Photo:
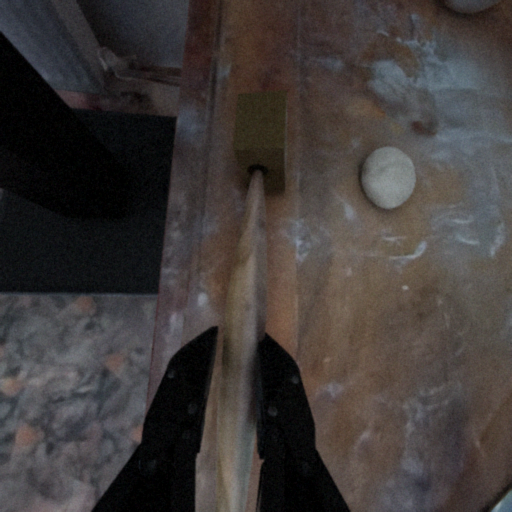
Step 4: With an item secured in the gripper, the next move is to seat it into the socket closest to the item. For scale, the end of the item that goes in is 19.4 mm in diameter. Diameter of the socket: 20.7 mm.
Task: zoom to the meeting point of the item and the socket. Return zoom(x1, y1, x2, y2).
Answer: zoom(190, 130, 300, 240)
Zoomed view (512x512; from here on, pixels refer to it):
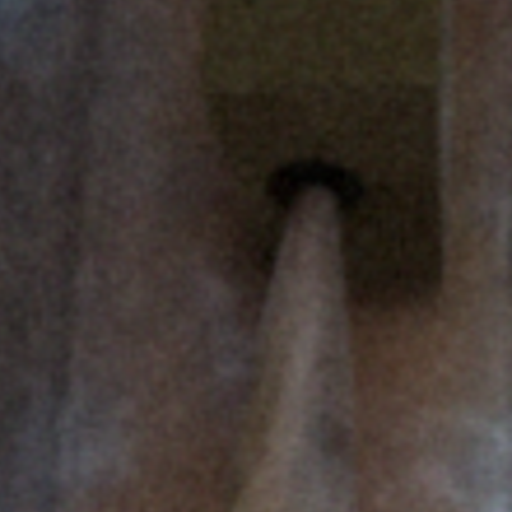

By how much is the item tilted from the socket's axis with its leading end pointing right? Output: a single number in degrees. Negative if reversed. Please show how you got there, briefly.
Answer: Leading end at (315, 192)
50 mm back along its center line: (296, 422)
If it were straight, that would be at (298, 428)
The difference has a component of 2.2 px left
At about 5.23 px/mm, that's 2.2 / 5.23 = 0.4 mm
Its tail end leans asin(0.4 / 50) = 0° that way
=> 0

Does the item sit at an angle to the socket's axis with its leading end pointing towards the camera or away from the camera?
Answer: away
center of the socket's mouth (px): (315, 190)
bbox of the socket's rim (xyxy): [265, 160, 365, 218]
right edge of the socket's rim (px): (366, 195)
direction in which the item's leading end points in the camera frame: [0.07, -0.97, 0.23]
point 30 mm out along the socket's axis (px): (305, 327)
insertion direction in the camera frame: [0.07, -0.98, 0.18]
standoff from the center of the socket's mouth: 2.0 mm
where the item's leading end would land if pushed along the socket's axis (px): (316, 183)
